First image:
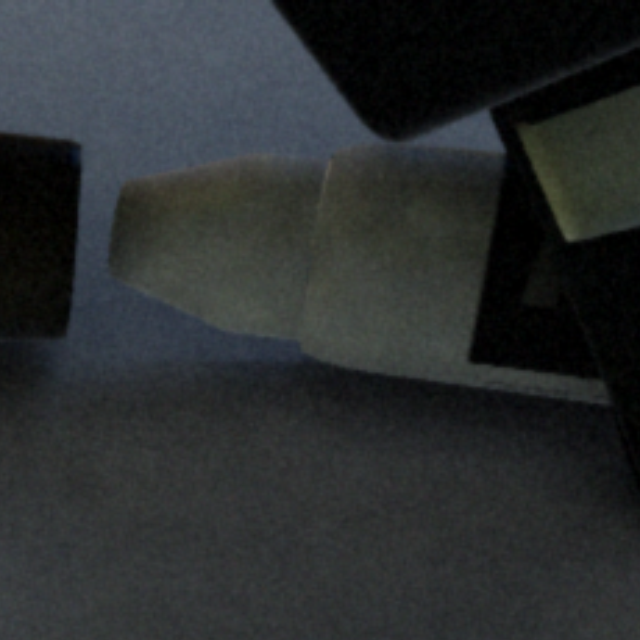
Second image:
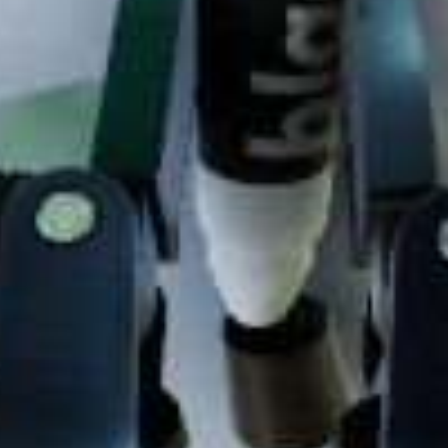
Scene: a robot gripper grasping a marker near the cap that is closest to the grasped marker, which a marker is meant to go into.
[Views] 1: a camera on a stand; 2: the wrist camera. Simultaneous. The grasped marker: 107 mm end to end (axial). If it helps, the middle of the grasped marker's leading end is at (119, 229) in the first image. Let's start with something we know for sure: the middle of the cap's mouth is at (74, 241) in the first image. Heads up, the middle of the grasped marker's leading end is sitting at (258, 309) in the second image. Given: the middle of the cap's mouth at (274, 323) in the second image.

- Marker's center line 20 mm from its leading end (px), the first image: (369, 257)
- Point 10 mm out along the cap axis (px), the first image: (198, 246)
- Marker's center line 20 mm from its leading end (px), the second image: (262, 202)
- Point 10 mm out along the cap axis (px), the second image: (265, 274)
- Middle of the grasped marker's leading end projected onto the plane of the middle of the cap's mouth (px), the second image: (261, 325)
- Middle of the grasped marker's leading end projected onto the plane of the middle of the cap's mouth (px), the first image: (75, 227)
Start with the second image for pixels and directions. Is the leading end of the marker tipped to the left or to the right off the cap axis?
Left
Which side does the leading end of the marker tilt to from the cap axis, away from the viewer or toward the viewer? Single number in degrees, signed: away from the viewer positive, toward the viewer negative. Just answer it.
1.3
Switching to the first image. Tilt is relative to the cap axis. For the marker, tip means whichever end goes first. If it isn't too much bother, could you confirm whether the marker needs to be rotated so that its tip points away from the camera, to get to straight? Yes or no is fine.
No
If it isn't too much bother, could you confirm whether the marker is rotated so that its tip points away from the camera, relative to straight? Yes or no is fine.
Yes
